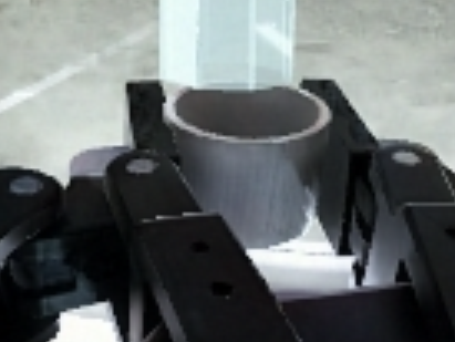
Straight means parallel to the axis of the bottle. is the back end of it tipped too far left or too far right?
left
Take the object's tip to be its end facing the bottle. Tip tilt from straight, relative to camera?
9° toward the camera.
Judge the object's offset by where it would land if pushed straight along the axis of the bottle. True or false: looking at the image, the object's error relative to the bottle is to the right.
True
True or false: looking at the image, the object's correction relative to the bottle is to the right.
False
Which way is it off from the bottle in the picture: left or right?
Right
